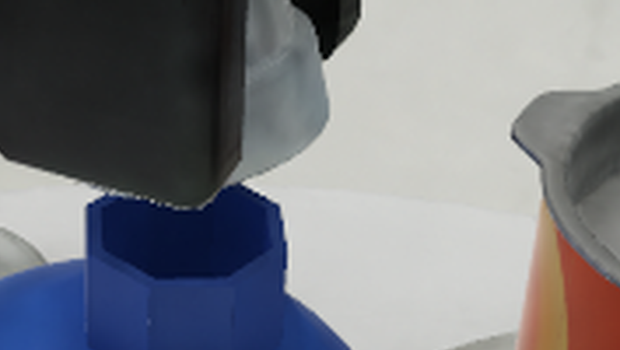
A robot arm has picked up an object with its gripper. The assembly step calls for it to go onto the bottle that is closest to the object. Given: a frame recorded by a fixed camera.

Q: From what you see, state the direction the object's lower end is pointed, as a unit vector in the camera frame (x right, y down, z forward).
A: [0.15, 0.85, 0.50]

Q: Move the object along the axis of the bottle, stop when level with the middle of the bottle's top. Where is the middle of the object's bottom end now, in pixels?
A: (196, 210)

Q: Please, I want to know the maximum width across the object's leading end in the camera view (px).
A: 269 px

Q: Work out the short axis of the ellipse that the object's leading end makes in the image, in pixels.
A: 110 px

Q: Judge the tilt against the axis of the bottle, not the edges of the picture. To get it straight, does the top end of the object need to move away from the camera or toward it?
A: Toward

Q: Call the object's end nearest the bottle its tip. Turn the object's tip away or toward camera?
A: away

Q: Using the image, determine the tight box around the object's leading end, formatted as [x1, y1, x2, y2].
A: [67, 78, 331, 201]

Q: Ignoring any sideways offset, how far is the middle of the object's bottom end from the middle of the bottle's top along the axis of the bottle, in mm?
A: 8.3 mm

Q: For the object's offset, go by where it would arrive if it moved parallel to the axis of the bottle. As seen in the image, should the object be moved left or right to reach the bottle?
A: Left

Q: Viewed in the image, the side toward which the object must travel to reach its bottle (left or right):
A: Left

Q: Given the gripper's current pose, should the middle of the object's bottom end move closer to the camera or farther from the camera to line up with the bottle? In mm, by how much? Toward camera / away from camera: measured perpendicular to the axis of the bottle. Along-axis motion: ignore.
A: Closer, 2.8 mm

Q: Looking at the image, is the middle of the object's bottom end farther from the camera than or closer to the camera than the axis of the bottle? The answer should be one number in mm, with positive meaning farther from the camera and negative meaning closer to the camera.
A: +2.8
